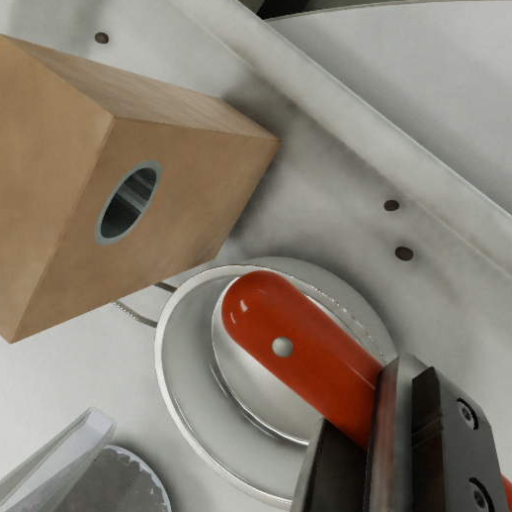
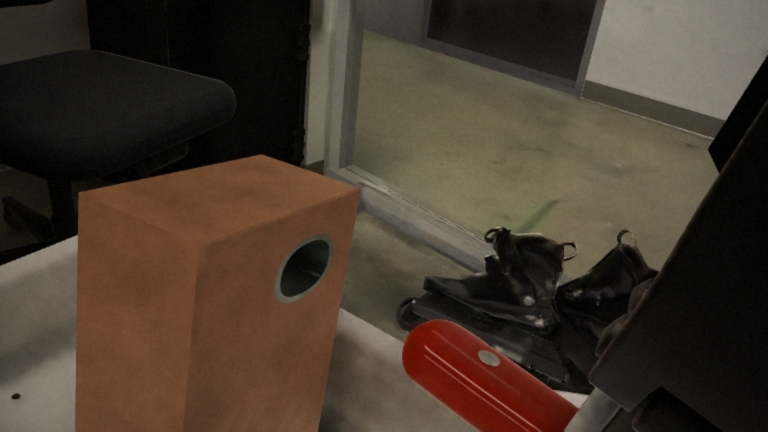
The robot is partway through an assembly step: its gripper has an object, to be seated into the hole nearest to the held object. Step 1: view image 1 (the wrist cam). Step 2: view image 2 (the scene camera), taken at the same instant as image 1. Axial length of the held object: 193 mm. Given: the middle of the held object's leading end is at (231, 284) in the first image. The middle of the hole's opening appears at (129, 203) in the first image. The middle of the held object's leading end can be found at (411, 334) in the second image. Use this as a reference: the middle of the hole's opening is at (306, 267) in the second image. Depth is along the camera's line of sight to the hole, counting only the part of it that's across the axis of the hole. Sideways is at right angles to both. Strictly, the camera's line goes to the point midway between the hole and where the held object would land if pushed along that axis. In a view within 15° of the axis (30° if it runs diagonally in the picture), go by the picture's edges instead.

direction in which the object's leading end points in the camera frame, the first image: [-0.76, -0.65, 0.02]
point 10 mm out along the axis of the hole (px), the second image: (342, 283)

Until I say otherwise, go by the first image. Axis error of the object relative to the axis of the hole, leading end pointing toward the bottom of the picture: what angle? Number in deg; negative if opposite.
-3
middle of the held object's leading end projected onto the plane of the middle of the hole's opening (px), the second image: (298, 284)

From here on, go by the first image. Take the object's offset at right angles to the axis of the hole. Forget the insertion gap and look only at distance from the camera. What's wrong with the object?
Too far from the camera.
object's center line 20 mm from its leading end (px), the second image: (491, 391)
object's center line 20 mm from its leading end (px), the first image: (299, 344)
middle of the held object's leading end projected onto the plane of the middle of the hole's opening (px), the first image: (135, 210)

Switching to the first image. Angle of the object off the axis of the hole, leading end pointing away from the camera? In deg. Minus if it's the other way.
-11

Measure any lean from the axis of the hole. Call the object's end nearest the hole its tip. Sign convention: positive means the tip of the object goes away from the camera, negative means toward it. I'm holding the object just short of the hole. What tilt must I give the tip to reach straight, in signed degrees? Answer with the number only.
11

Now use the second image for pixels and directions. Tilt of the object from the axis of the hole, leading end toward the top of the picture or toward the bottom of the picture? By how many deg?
11 degrees up

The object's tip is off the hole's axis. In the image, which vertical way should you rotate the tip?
Down

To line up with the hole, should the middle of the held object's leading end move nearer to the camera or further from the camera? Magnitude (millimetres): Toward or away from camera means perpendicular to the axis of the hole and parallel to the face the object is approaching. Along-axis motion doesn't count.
0.3 mm further

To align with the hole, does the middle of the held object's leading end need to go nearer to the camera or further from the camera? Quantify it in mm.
0.3 mm further
